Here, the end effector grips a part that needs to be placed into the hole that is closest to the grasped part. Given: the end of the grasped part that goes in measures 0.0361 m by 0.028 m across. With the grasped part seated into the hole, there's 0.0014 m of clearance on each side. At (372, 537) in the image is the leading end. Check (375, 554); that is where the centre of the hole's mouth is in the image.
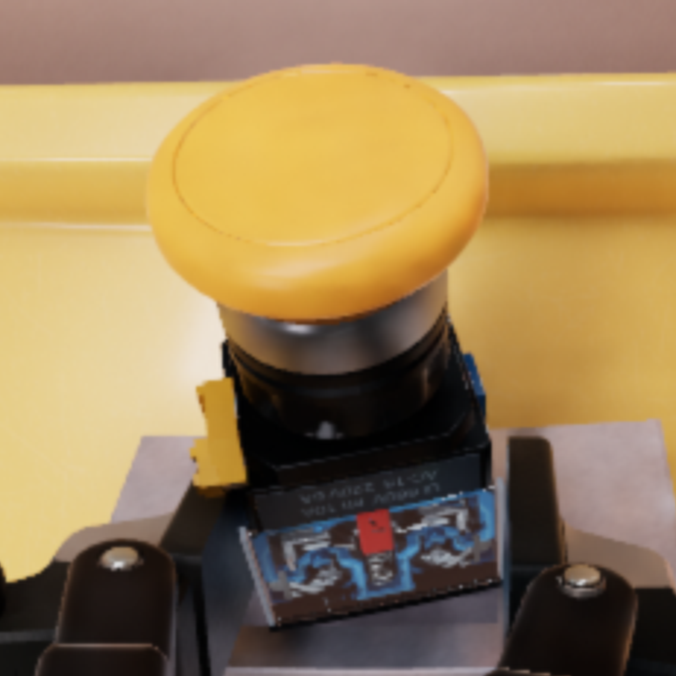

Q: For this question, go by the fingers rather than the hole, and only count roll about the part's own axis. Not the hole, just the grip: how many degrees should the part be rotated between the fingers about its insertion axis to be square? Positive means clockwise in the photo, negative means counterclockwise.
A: 15°
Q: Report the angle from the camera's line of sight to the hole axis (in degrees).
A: 45
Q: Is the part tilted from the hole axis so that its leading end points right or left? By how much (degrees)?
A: 0 deg
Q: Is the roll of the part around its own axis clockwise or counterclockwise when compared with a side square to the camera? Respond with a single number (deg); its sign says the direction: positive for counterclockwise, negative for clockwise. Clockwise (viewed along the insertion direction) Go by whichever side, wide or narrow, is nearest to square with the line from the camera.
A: 3
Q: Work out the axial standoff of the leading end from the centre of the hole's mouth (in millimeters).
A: 3.6
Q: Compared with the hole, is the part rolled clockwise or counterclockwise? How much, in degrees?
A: 14 deg counterclockwise
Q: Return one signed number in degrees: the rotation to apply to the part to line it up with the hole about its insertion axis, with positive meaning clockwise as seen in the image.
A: 14
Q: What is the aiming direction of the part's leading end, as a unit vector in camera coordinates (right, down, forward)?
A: [0.04, 0.82, 0.58]
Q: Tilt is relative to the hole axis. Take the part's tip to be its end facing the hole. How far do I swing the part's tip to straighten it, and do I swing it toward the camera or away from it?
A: 13°, toward the camera
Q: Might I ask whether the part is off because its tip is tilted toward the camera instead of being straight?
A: No
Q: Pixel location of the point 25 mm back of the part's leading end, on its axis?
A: (356, 441)
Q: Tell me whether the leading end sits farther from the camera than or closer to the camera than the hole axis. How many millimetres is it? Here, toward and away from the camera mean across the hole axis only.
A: 0.3 mm farther
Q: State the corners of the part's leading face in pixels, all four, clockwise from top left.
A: (248, 487), (464, 447), (507, 586), (270, 633)
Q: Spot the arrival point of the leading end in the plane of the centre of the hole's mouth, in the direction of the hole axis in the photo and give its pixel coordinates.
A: (375, 552)
